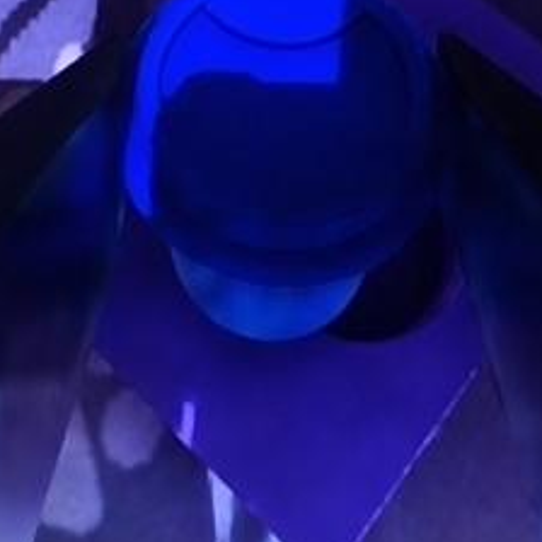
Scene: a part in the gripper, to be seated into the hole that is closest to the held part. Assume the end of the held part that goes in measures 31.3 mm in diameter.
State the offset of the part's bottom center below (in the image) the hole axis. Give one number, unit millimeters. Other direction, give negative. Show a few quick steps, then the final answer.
Bottom at (269, 239), hole at (361, 215)
Gap along the axis ≈ 5.2 mm
Pushed straight in, it lands at (268, 243)
Its miss has a component of 28.1 px down in the image
Scale that way ≈ 7.45 px/mm
Offset = 28.1 / 7.45 = 3.8 mm
Final answer: 3.8
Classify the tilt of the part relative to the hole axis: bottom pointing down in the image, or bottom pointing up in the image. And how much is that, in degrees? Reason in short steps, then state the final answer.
Bottom at (269, 239)
30 mm back along its center line: (278, 142)
If it were straight, that would be at (274, 212)
The difference has a component of 70.8 px up in the image
At about 8.93 px/mm, that's 70.8 / 8.93 = 7.9 mm
Its tail end leans asin(7.9 / 30) = 15° that way, so its bottom points down in the image
Final answer: down, 15°
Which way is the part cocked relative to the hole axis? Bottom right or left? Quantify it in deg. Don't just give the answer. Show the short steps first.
Bottom at (269, 239)
30 mm back along its center line: (278, 142)
If it were straight, that would be at (274, 212)
The difference has a component of 5.5 px right
At about 8.52 px/mm, that's 5.5 / 8.52 = 0.6 mm
Its tail end leans asin(0.6 / 30) = 1° that way, so its bottom points left
Final answer: left, 1°
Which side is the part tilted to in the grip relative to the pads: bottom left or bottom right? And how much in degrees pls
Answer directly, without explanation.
left, 2°
